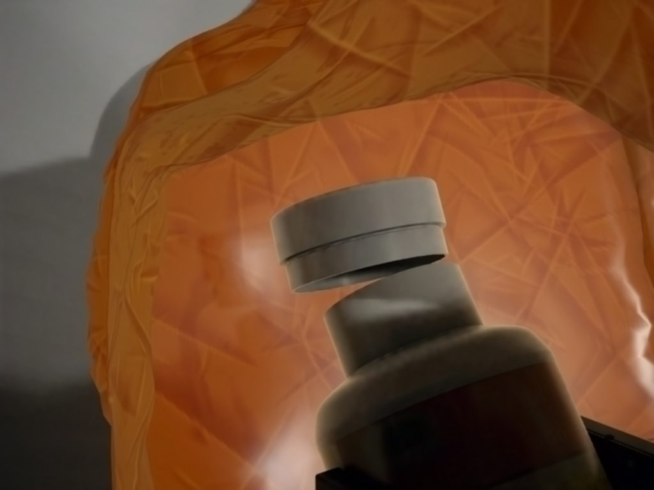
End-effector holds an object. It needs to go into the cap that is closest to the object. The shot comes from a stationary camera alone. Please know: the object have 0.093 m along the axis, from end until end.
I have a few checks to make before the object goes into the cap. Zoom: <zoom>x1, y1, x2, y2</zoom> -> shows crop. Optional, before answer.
<zoom>190, 110, 570, 490</zoom>
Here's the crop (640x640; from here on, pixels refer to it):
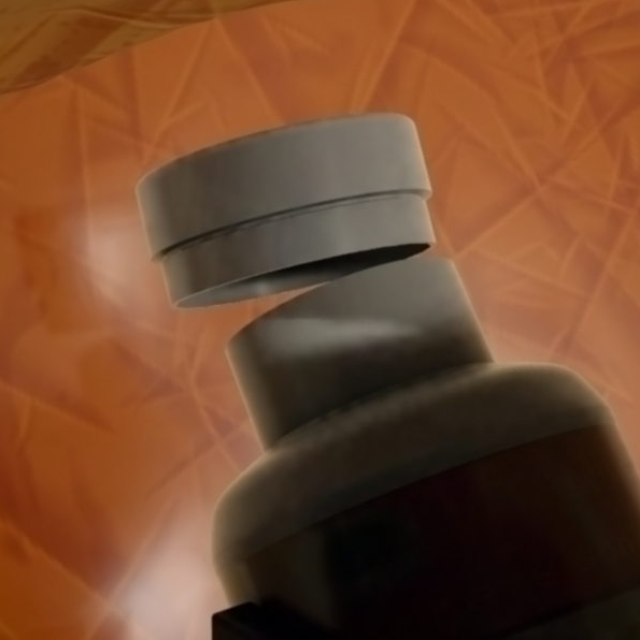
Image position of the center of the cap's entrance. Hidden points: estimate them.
[303, 276]
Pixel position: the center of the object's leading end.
[340, 310]
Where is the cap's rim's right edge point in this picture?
[430, 246]
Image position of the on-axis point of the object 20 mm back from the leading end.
[395, 449]
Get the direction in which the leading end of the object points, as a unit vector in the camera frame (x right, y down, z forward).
[-0.34, -0.89, 0.30]
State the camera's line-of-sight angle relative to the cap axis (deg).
84.7
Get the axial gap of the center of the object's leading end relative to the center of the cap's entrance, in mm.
5.8
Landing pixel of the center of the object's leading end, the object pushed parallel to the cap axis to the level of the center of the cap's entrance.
[329, 268]
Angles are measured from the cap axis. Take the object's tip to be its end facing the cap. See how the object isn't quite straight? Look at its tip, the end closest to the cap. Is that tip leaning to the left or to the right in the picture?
Left
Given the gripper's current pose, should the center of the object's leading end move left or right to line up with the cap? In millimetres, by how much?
3.8 mm left
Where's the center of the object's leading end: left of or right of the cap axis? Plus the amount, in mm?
3.8 mm right
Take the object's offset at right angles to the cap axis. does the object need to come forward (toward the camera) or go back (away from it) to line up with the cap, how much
back, 3.0 mm
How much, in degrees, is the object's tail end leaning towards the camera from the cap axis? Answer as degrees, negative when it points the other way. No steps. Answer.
+9.6
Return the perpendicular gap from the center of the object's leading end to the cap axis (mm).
4.8
